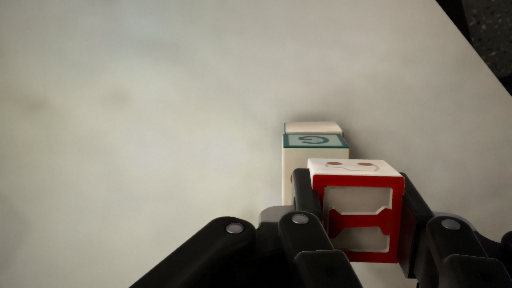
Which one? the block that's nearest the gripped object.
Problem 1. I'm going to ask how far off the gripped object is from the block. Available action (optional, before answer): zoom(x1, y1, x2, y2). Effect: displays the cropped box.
zoom(210, 80, 410, 280)
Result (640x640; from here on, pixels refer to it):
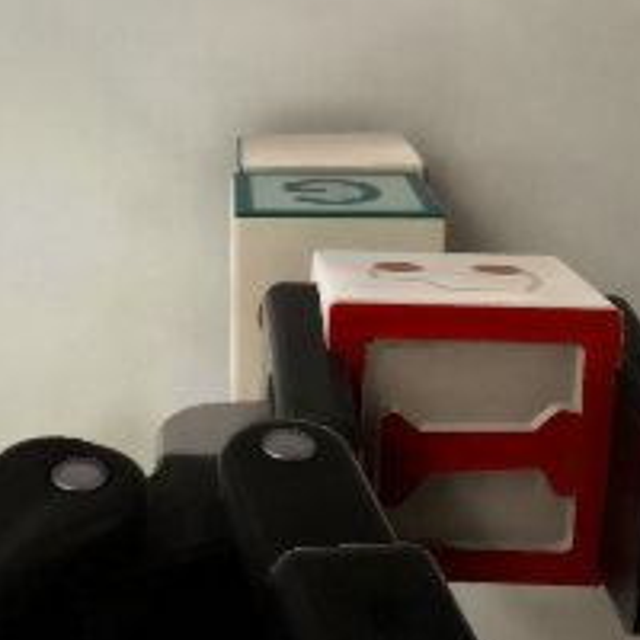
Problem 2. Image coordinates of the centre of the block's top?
(338, 317)
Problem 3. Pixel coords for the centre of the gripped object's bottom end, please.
(429, 370)
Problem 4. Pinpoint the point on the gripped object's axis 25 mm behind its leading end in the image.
(461, 431)
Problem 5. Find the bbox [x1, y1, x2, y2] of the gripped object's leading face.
[304, 248, 558, 489]
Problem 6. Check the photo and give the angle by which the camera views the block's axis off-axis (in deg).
18 degrees
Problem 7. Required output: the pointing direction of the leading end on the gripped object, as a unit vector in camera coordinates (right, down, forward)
[0.05, -0.15, 0.99]
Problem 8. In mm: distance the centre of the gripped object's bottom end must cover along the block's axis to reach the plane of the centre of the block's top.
25.0 mm
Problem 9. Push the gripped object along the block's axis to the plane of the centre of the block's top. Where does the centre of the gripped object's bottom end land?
(404, 310)
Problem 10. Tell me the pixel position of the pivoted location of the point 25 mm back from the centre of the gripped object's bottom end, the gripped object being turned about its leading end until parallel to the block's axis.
(462, 448)
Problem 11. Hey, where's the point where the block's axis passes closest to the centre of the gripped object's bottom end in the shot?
(354, 378)
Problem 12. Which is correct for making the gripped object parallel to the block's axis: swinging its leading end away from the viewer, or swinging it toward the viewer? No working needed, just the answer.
Toward
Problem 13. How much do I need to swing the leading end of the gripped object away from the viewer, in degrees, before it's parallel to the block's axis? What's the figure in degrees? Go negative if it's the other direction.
-4
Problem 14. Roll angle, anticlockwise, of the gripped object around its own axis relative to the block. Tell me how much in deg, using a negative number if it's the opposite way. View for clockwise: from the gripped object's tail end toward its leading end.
-1
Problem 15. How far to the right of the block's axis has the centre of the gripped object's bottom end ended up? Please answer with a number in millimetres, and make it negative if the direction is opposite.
9.1
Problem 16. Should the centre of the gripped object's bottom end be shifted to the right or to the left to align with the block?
Left
